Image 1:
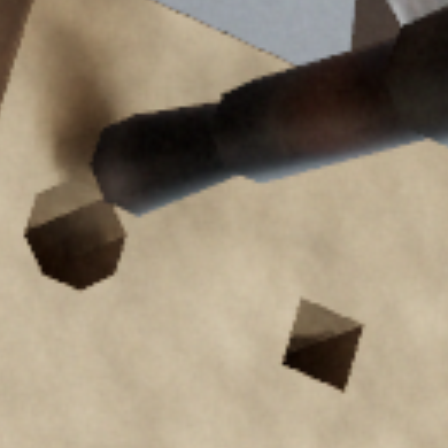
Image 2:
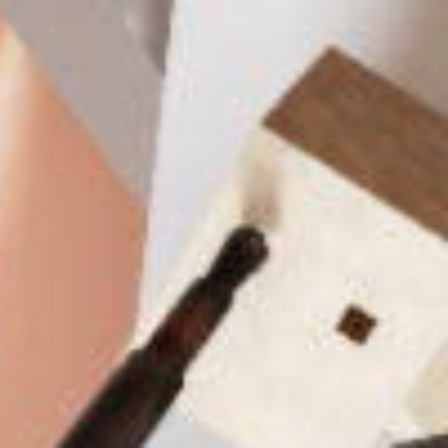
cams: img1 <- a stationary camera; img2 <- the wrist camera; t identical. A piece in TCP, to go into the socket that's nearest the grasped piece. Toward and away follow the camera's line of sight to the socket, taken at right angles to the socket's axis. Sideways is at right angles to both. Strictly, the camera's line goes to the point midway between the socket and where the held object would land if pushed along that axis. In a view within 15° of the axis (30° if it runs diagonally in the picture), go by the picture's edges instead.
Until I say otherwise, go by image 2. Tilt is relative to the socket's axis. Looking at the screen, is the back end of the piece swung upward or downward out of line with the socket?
downward

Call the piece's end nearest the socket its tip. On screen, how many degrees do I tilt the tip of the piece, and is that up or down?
4°, down

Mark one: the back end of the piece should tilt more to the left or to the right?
right

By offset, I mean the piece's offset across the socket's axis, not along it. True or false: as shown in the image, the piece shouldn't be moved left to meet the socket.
False

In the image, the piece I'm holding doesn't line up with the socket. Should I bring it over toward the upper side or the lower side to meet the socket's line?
lower

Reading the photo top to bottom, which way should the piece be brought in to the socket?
Toward the bottom
